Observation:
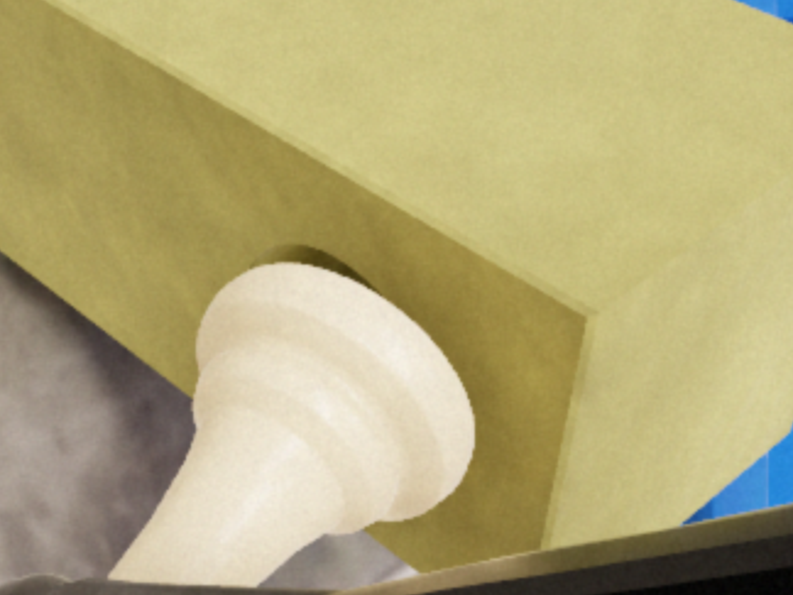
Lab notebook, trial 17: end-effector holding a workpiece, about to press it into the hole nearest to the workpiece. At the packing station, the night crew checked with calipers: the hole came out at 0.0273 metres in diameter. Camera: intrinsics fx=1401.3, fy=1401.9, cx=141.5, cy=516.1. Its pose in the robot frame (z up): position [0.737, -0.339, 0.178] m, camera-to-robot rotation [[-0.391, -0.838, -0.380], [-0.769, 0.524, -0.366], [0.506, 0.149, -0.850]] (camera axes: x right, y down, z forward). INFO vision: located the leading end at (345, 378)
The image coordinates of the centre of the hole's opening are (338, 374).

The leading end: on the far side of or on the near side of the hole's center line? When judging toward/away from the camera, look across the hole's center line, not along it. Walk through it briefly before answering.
Leading end at (345, 378), hole at (338, 374)
Gap along the axis ≈ 10.0 mm
Pushed straight in, it lands at (430, 320)
Its miss has a component of 105.6 px to the near side
Scale that way ≈ 6.21 px/mm
Offset = 105.6 / 6.21 = 17.0 mm
So: near side
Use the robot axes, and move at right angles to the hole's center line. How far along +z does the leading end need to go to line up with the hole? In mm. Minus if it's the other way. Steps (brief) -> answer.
Move toward the bottom of the picture ≈ -0.7 mm, along [-0.91, 0.00, 0.41]
Move to the far side ≈ 17.0 mm, along [-0.41, 0.00, -0.91]
z: -0.7 × 0.41 + 17.0 × -0.91 = -15.8 mm
So: -15.8
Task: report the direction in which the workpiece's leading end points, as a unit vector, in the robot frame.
[0.20, -0.97, -0.14]
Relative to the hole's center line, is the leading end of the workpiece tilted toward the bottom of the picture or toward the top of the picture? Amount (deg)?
up, 14°
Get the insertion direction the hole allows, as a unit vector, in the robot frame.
[0.00, -1.00, 0.00]
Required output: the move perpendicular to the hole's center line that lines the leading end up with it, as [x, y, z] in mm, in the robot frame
[-6.3, 0.0, -15.8]
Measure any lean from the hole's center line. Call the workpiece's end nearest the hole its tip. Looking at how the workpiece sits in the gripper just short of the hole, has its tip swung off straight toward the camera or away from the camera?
Its tip has swung 3° away from the camera.
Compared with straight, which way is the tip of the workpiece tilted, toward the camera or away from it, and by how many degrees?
Away from the camera, 3°
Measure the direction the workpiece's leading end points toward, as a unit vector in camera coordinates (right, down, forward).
[0.60, -0.69, 0.40]
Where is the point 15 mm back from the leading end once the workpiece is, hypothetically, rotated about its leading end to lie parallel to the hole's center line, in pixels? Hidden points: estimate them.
(207, 472)
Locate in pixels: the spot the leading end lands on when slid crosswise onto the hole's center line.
(261, 426)
